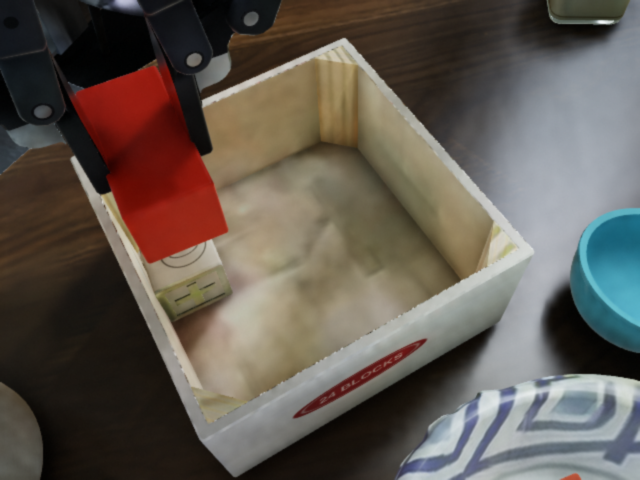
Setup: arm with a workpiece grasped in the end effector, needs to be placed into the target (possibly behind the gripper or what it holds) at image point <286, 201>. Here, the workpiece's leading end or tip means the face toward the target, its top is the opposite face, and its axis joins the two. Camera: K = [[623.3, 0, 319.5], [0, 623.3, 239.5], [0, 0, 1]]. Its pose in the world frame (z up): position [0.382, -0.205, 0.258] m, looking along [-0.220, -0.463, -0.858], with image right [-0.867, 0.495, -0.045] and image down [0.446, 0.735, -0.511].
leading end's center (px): [162, 186]
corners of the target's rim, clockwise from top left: [82, 159], [341, 45], [518, 249], [207, 425]
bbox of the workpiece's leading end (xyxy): [101, 118, 230, 266]
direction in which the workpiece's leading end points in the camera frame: [0.04, 0.53, 0.85]
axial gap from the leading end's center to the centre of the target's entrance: 14 mm
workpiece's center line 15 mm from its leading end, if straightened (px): [151, 161]
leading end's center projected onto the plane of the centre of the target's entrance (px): [172, 208]
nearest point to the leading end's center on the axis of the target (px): [282, 179]
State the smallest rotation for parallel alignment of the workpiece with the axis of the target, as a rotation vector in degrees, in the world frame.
[-1, 1, 0]
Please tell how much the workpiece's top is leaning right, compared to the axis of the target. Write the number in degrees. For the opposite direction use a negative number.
1
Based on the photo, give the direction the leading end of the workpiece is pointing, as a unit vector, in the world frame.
[0.02, 0.01, -1.00]
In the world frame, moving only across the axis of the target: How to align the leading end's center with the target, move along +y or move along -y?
+y
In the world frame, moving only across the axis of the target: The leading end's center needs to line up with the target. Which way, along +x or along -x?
-x
